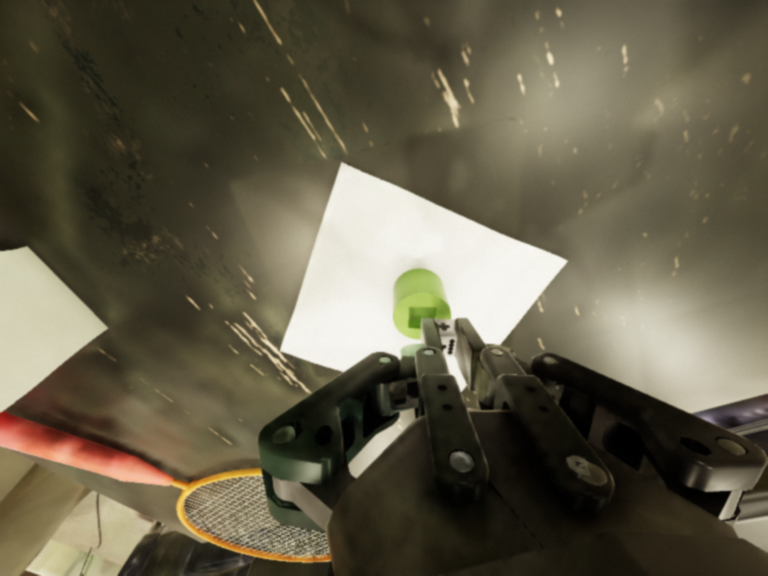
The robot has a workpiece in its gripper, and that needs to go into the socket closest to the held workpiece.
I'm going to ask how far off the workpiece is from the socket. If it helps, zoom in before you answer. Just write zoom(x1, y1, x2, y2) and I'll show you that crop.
zoom(390, 260, 490, 360)
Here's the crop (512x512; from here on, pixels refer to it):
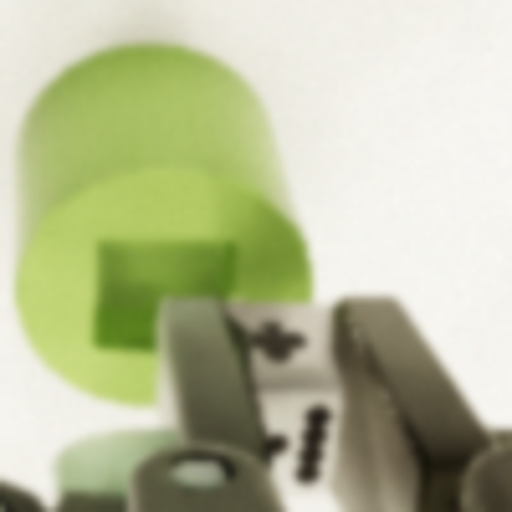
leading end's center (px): [256, 353]
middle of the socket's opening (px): [163, 297]
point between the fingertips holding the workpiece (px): [272, 380]
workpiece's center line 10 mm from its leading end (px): [269, 409]
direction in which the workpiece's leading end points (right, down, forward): [0.02, -0.51, 0.86]
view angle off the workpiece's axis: 40°
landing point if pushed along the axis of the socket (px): [240, 280]
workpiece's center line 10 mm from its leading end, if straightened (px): [268, 410]
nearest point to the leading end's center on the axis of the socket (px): [173, 370]

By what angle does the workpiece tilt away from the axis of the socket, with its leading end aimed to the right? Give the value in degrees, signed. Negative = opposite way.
-1

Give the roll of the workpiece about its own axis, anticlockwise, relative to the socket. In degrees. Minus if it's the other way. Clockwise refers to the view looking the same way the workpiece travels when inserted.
-1

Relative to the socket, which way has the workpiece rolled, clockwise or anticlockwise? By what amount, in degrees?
1° clockwise

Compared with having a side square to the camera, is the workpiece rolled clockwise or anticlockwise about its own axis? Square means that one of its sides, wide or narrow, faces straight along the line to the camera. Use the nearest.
clockwise
